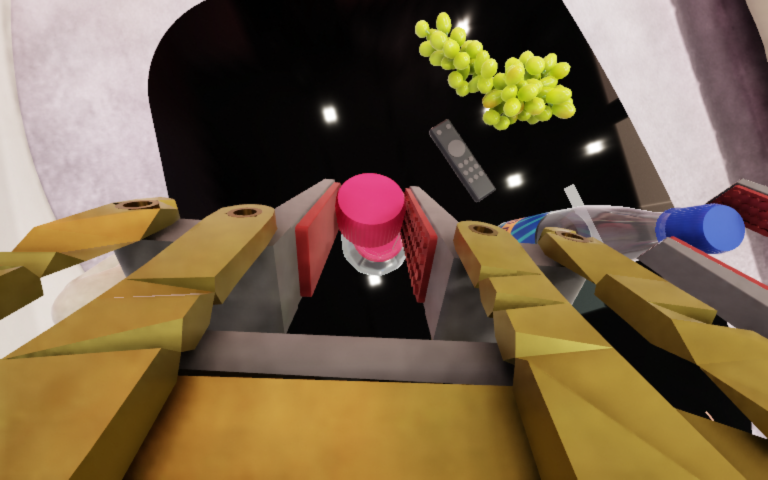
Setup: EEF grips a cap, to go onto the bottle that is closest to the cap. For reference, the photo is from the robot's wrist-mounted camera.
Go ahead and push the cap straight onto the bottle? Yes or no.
No. Tilt the cap's back end 27° down in the image, pivoting on its bottom. Move the cap 5.1 mm right and 5.2 mm down in the image. Then guide it straight on.
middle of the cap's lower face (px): (370, 219)
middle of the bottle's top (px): (379, 233)
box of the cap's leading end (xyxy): [337, 194, 402, 247]
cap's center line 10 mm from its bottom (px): (370, 206)
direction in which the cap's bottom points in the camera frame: [-0.08, 0.50, 0.86]
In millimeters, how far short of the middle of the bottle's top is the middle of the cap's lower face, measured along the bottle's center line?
Hard to tell when looking along the axis: probably 8 to 21 mm. A look from the side would settle it.
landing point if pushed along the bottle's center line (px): (370, 223)
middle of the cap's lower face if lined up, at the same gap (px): (381, 230)
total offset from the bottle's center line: 7.3 mm
